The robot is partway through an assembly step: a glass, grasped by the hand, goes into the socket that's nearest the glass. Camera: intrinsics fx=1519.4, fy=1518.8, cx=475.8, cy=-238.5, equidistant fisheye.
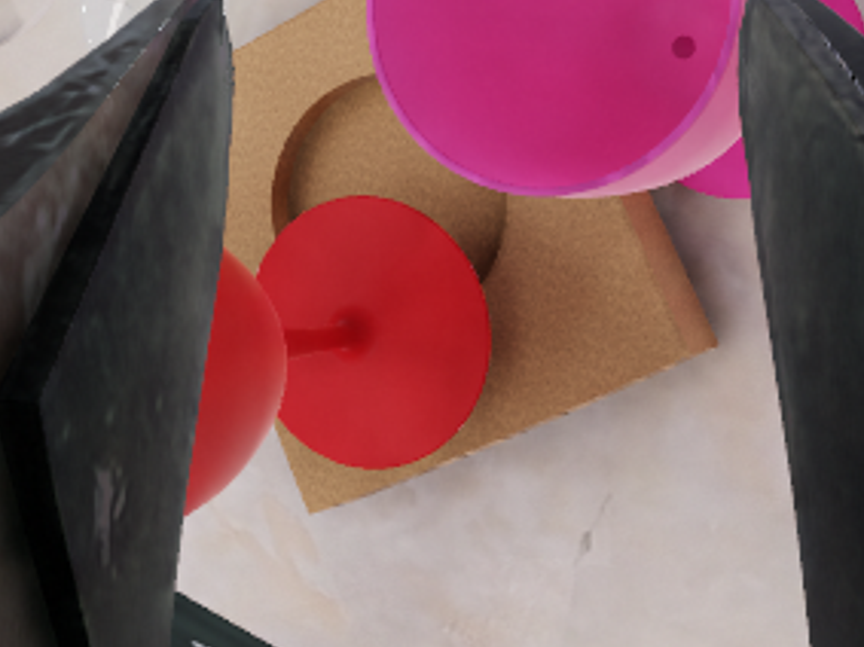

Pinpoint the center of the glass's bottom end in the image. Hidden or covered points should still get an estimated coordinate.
(365, 332)
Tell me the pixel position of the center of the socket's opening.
(384, 203)
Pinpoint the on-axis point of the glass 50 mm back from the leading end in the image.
(266, 346)
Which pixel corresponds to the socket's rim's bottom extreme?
(389, 334)
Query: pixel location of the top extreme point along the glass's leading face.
(358, 195)
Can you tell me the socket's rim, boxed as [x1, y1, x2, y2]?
[271, 72, 507, 334]
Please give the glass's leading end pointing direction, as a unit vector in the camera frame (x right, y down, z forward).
[0.44, 0.25, 0.86]
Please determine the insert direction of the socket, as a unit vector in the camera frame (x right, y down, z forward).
[0.41, 0.28, 0.87]
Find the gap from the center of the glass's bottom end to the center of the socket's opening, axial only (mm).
32.5 mm
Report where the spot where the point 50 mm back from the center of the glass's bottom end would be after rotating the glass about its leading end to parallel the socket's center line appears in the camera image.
(272, 342)
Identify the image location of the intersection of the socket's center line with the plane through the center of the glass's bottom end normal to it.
(332, 201)
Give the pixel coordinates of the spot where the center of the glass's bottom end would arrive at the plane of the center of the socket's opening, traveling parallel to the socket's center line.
(416, 327)
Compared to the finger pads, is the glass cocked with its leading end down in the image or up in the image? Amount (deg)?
up, 1°
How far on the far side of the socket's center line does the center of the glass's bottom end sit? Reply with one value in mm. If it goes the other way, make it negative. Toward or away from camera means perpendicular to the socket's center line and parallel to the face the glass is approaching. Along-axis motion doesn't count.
-9.1
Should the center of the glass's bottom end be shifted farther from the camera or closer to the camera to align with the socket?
farther
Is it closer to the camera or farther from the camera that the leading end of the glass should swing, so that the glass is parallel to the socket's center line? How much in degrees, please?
farther, 2°
